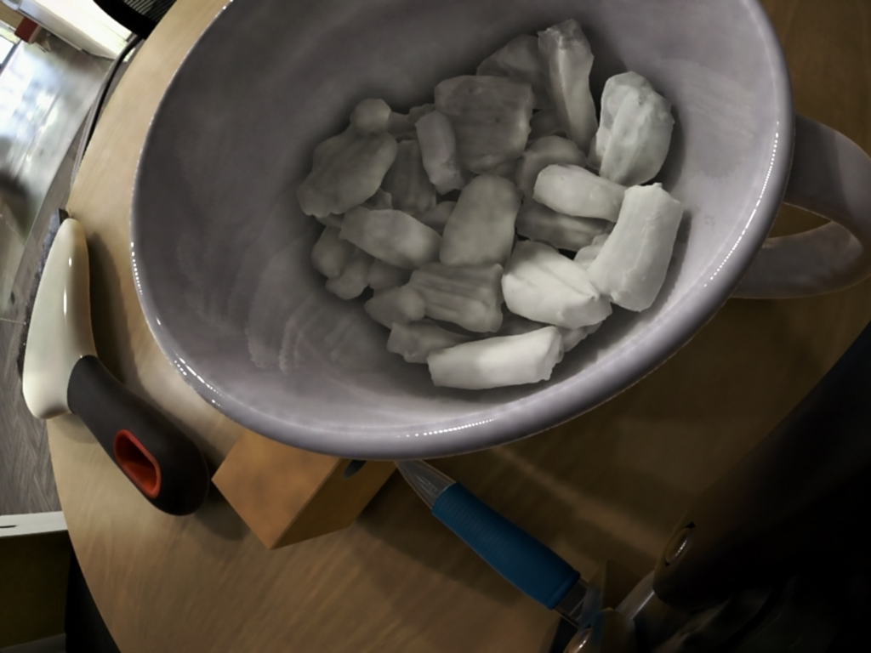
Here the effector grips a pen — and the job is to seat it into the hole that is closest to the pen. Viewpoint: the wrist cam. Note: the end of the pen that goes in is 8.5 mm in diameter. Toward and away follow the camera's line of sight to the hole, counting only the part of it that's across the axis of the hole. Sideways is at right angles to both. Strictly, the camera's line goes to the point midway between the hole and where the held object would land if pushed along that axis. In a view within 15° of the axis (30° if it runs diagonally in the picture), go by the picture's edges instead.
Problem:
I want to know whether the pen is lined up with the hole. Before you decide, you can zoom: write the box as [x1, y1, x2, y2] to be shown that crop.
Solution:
[320, 370, 530, 580]
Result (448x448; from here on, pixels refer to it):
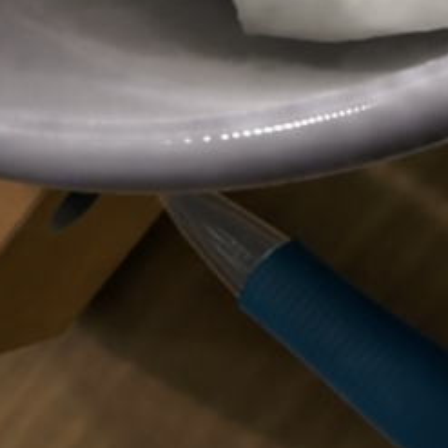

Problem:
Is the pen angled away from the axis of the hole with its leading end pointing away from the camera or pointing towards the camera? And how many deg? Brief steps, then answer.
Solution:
If it were straight, the pen would be seen about 76° from end-on
It's seen about 63° from end-on
Its back end leans 76 - 63 = 13° towards the camera, so its leading end points away from the camera
Answer: away, 13°

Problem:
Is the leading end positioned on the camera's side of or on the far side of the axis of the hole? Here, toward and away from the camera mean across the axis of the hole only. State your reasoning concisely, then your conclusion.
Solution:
Leading end at x=168, y=184, hole at x=80, y=200
Gap along the axis ≈ 5.5 mm
Pushed straight in, it lands at x=135, y=156
Its miss has a component of 11.4 px away from the camera
Scale that way ≈ 2.47 px/mm
Offset = 11.4 / 2.47 = 4.6 mm
Answer: far side

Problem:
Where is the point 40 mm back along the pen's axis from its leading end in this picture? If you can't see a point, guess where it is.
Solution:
x=423, y=402

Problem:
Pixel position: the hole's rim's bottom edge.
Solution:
x=52, y=230

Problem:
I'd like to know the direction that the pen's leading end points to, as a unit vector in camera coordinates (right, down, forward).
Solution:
[-0.70, -0.45, 0.55]

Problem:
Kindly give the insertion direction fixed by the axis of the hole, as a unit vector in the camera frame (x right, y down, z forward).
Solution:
[-0.76, -0.54, 0.36]

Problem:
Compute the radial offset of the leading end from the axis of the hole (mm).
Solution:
9.7 mm
